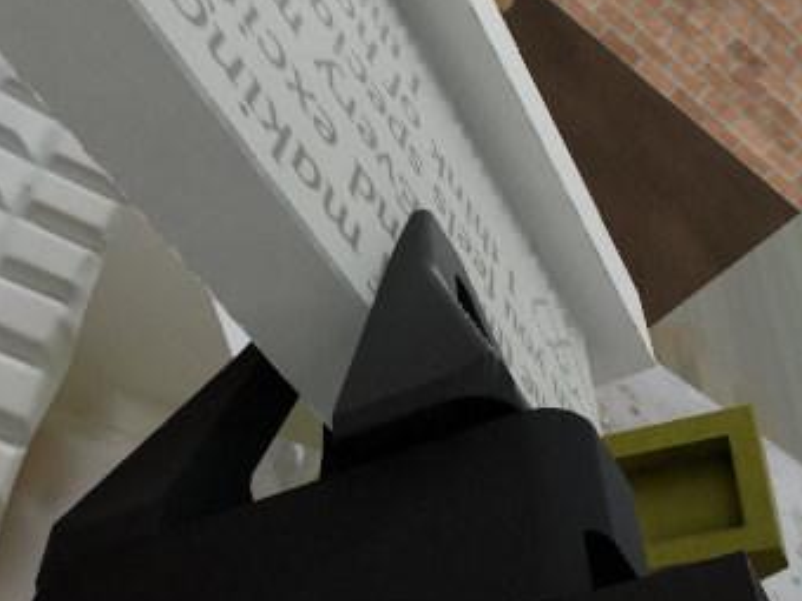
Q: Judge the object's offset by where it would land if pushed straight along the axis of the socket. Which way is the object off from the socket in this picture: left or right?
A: left
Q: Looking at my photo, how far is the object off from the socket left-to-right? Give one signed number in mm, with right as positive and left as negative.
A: -3 mm
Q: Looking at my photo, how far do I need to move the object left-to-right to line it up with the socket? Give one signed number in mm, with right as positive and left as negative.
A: +3 mm
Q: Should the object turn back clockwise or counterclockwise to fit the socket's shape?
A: clockwise
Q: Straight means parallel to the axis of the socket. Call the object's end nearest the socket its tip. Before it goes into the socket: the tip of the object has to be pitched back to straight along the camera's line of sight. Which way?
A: Away from the lens
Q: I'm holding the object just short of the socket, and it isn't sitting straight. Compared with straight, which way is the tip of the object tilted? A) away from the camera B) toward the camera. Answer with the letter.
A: B
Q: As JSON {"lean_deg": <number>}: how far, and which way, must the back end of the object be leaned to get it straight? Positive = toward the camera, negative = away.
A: {"lean_deg": 5.2}
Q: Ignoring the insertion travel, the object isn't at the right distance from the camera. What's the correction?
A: Move it farther from the camera.
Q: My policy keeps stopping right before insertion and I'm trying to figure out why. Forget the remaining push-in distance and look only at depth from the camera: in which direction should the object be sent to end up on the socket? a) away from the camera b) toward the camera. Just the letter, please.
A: a
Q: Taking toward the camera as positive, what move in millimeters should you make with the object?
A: -2 mm
